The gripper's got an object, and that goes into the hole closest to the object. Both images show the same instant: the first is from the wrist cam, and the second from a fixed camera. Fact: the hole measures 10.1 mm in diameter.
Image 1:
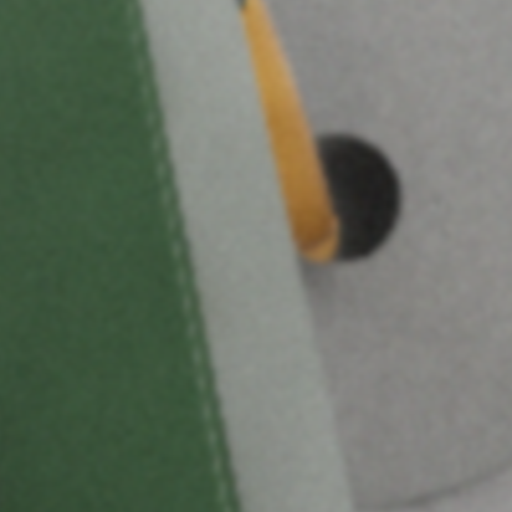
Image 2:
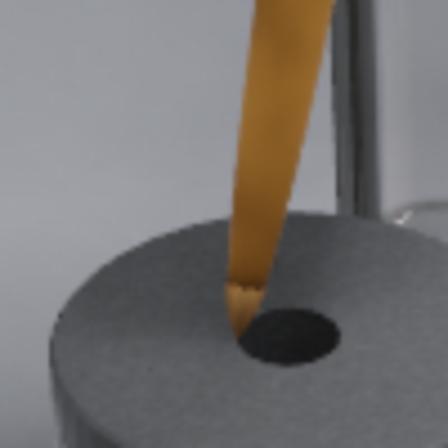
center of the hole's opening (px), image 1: (336, 197)
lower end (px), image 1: (326, 261)
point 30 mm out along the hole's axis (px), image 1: (263, 83)
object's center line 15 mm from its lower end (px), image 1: (285, 173)
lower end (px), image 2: (237, 338)
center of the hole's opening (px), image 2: (288, 336)
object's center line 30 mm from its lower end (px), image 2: (284, 62)
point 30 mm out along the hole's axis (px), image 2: (281, 70)
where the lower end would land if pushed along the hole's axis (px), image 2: (237, 341)
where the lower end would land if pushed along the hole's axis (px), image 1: (327, 262)

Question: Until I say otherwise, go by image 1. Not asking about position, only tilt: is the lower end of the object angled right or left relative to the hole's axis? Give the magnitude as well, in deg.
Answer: right, 1.2 degrees

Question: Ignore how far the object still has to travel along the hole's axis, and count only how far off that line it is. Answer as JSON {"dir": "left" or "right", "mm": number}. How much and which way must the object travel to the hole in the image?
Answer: {"dir": "right", "mm": 1}

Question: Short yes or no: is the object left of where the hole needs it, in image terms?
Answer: Yes

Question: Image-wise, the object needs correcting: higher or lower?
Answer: Higher

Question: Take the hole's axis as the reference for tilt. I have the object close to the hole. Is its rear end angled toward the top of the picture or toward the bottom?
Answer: Top

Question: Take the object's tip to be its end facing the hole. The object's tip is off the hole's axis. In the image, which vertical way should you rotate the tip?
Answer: Up
